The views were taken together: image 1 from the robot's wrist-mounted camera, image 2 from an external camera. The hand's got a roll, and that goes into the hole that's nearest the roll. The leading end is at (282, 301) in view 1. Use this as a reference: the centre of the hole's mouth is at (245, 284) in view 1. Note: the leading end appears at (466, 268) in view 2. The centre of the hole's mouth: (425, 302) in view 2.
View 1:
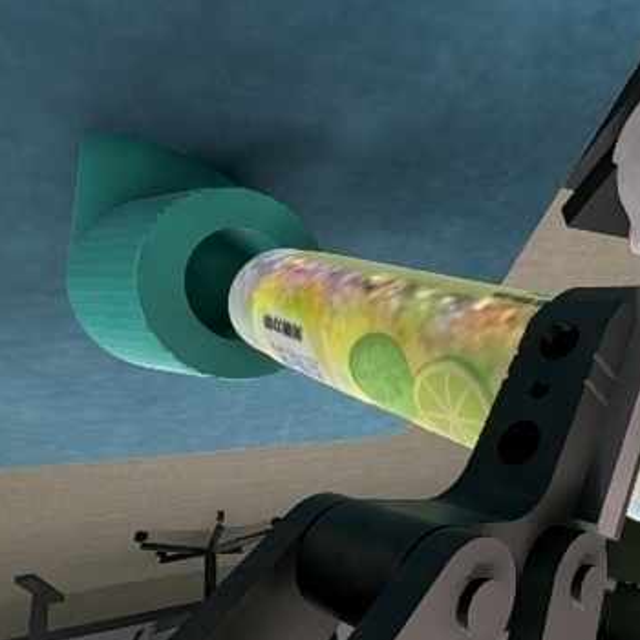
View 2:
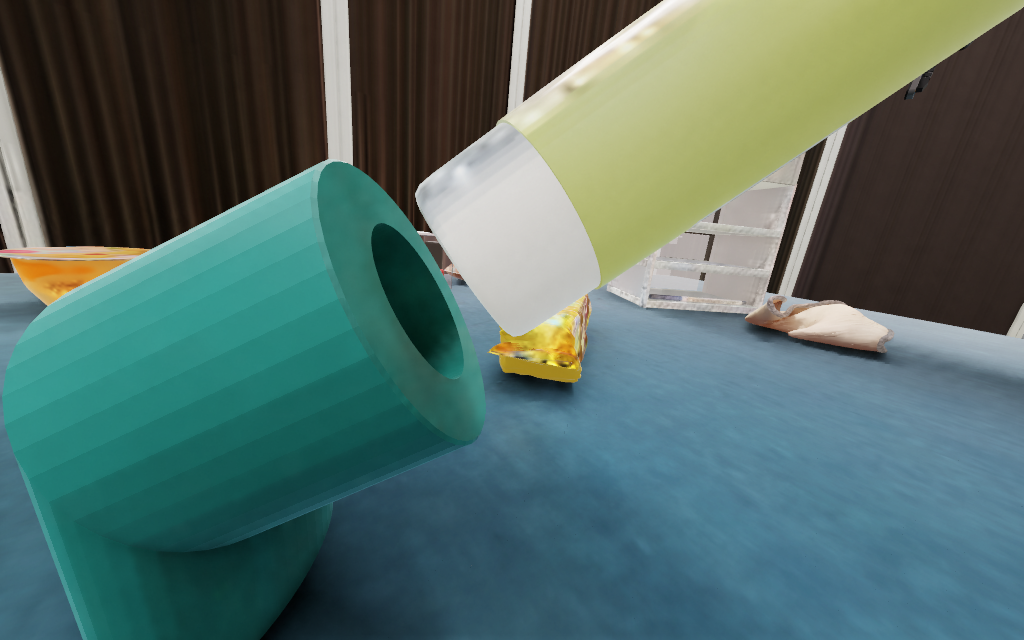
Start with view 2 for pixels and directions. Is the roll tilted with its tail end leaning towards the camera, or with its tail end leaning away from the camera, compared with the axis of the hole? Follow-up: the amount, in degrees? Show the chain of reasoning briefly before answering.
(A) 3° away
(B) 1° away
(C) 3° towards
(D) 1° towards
If it were straight, the roll would be seen about 82° from end-on
It's seen about 85° from end-on
Its tail end leans 85 - 82 = 3° away from the camera, so its leading end points towards the camera
Answer: A
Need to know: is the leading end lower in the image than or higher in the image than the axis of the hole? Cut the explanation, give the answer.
higher
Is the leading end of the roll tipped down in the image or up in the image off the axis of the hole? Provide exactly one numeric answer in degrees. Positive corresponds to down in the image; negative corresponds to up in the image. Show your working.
Leading end at (466, 268)
50 mm back along its center line: (674, 126)
If it were straight, that would be at (697, 160)
The difference has a component of 42.2 px up in the image
At about 5.3 px/mm, that's 42.2 / 5.3 = 8.0 mm
Its tail end leans asin(8.0 / 50) = 9° that way, so its leading end points down in the image
Answer: +9
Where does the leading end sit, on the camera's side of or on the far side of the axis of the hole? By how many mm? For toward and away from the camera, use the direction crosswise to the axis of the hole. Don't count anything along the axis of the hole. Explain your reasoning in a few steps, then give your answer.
View 2: leading end at (466, 268), hole at (425, 302)
View 1: leading end at (282, 301), hole at (245, 284)
Let g be the gap along the axis, d the offset away from view 2's camera, and s the offset downward in view 2
s ≈ -2.9 mm
In view 2 it looks 10.5 mm out along the axis: 0.96 g + 0.28 d + 0.01 s = 10.5
In view 1 it looks 10.8 mm out along the axis: 0.47 g - 0.81 d + 0.36 s = 10.8
Solving: g = 13.0 mm, d = -7.1 mm
Answer: 7.1 mm to the camera's side
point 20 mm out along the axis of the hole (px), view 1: (278, 284)
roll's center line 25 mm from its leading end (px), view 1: (319, 312)
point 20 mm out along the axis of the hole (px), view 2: (503, 266)
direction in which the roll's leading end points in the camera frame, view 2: [-0.83, 0.55, 0.05]
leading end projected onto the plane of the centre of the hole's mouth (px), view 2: (410, 294)
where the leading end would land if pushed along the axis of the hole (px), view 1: (261, 300)
